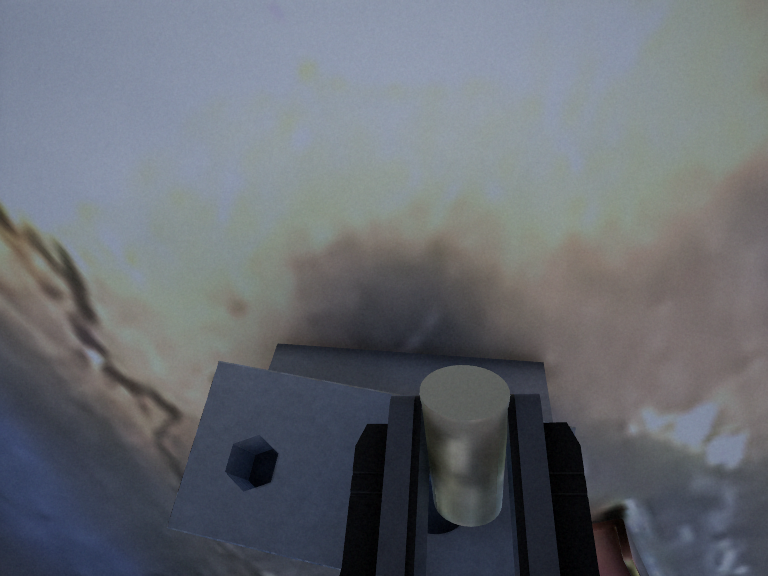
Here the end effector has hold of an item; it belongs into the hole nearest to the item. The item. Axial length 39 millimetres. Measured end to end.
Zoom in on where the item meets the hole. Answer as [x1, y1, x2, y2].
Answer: [360, 286, 650, 576]
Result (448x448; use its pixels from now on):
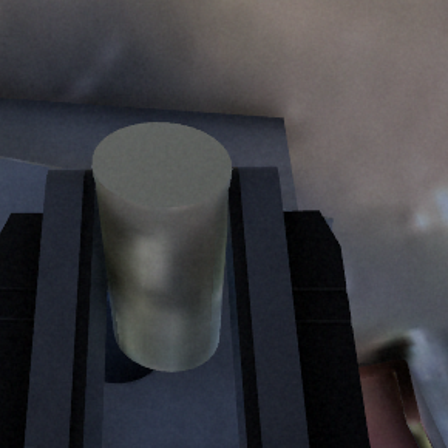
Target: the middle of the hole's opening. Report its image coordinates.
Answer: x=113, y=333
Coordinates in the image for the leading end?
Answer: x=166, y=333
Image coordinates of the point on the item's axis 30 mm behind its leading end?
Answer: x=163, y=207
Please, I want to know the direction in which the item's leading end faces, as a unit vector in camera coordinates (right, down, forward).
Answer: [0.09, 0.77, 0.63]
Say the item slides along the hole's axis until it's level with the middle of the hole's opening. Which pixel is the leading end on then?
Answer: x=167, y=349
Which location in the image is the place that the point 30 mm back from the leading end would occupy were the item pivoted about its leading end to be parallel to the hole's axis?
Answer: x=164, y=314
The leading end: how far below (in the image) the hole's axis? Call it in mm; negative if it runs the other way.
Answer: 3
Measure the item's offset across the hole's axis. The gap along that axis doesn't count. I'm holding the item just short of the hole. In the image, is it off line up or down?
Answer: down
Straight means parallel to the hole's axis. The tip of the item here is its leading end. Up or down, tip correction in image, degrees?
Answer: Up 28°
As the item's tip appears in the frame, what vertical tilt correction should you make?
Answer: Tip tilted up
